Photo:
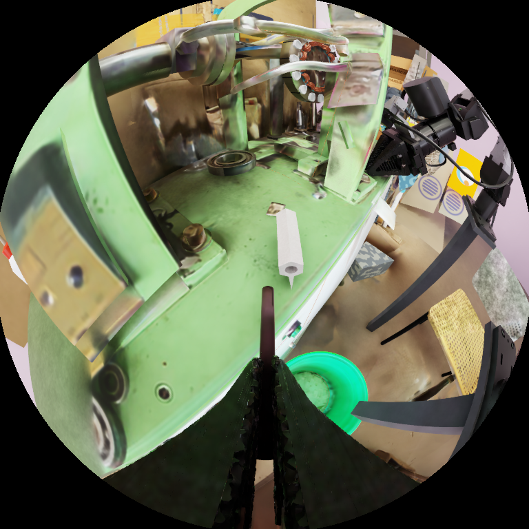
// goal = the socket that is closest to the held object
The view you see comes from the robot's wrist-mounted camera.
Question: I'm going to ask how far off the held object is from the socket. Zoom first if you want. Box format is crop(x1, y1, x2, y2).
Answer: crop(220, 250, 320, 350)
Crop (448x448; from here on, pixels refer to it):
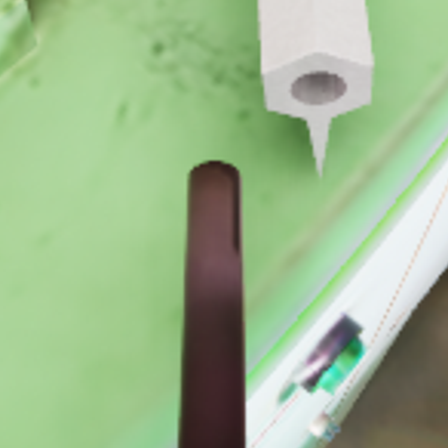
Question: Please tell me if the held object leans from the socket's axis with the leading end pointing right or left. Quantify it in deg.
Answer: Left, 1 deg
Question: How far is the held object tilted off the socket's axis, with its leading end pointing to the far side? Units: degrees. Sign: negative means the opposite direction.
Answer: 14
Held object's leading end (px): (214, 179)
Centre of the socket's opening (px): (318, 88)
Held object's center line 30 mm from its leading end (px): (212, 367)
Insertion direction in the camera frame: [0.02, -0.80, 0.60]
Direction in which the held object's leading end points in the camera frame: [0.02, -0.64, 0.77]
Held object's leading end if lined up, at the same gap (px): (324, 172)
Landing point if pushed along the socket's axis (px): (215, 95)
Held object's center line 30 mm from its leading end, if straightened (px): (212, 388)
